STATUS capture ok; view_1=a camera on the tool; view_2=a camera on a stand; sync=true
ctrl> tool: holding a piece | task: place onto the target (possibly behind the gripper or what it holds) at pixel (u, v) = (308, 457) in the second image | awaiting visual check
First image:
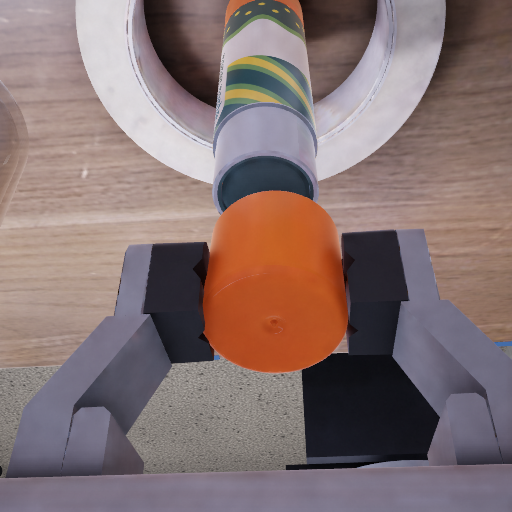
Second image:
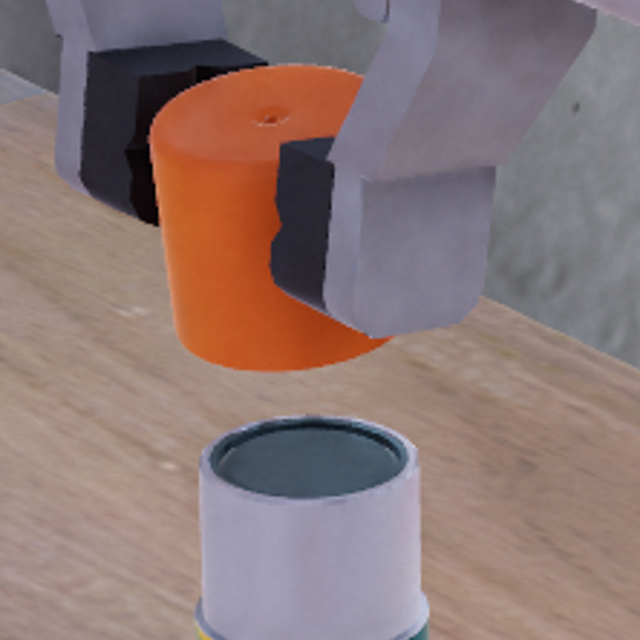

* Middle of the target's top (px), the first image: (265, 195)
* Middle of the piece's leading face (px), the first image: (275, 245)
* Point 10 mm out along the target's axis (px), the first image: (265, 224)
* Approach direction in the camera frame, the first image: [0.01, -0.70, 0.72]
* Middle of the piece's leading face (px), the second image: (295, 314)
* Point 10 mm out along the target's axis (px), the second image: (306, 374)
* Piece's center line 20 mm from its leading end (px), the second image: (274, 150)
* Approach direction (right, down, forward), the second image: [0.01, 0.90, 0.44]
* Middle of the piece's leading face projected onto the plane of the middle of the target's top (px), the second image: (298, 451)
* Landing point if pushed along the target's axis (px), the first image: (273, 195)
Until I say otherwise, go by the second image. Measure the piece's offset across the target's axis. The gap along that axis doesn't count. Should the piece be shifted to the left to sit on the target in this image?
No
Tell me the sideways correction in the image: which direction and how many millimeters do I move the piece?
Right, 1 mm
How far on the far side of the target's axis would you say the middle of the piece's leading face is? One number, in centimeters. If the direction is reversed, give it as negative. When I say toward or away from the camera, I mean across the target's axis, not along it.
+0.2
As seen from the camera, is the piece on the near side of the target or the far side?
far
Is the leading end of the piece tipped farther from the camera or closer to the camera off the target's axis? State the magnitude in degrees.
Farther, 5°
